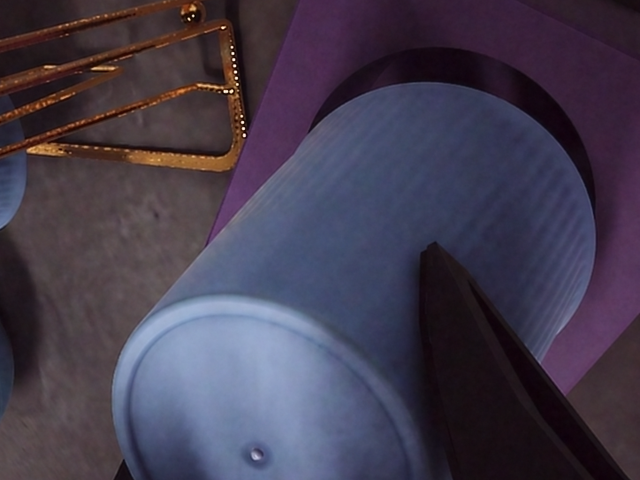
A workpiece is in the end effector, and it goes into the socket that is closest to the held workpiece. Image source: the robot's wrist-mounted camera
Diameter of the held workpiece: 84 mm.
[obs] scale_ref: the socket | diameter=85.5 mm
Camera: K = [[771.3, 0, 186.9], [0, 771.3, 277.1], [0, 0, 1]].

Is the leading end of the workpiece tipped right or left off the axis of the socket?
left
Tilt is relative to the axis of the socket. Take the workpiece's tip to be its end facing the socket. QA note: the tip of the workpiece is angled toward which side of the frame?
Left
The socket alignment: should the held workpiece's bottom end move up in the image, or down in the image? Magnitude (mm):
4.4 mm up
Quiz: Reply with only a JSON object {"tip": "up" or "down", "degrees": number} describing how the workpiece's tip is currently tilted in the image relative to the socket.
{"tip": "down", "degrees": 2.6}
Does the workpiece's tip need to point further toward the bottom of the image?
No
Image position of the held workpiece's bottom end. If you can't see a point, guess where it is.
(421, 238)
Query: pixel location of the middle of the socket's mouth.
(430, 200)
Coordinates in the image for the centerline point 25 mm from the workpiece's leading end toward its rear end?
(396, 271)
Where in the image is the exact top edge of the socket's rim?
(454, 48)
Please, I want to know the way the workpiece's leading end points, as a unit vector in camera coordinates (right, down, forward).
[0.49, -0.37, 0.79]
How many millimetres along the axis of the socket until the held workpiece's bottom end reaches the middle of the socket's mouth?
17.1 mm
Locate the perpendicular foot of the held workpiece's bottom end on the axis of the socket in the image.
(407, 219)
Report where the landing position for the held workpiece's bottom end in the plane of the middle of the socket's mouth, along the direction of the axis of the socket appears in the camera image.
(444, 218)
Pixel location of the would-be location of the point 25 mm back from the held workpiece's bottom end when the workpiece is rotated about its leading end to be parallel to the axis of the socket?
(383, 272)
